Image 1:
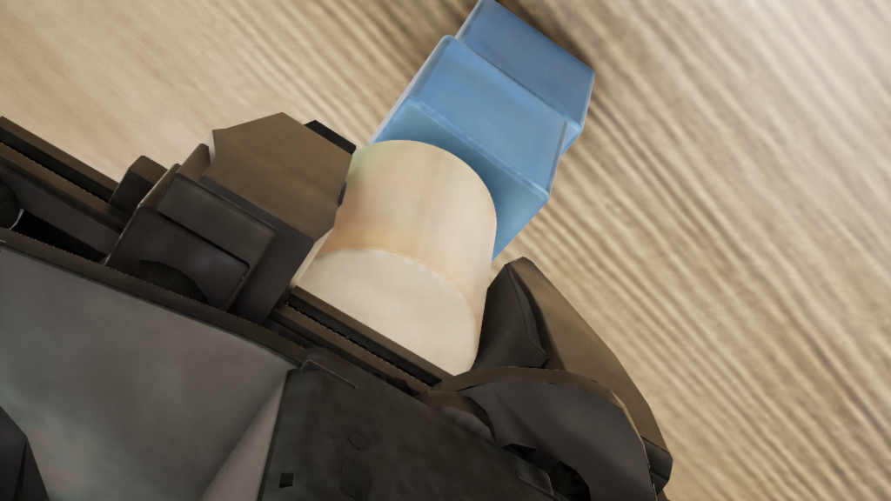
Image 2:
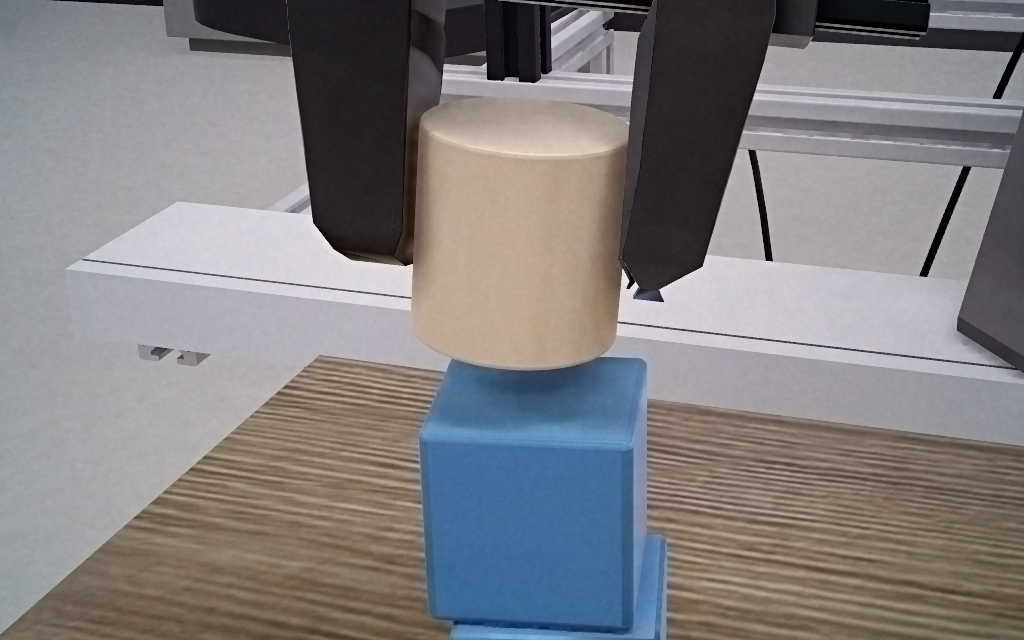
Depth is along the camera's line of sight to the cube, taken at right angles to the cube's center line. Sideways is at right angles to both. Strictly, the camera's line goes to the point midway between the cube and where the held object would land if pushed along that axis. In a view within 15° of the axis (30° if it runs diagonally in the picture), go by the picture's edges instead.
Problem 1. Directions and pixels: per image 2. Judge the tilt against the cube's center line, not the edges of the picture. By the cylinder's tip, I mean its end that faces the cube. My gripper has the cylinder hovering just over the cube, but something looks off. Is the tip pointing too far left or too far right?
Too far left.
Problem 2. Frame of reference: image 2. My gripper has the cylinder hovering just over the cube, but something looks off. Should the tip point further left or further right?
Further right.
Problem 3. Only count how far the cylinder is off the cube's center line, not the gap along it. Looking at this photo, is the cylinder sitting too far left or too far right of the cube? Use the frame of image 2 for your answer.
It's sitting too far left.
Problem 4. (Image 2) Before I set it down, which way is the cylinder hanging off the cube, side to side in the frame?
Left
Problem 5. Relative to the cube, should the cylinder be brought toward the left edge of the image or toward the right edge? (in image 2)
It should be brought toward the right edge.
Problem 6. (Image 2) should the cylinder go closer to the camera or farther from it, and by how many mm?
closer to the camera, 1 mm
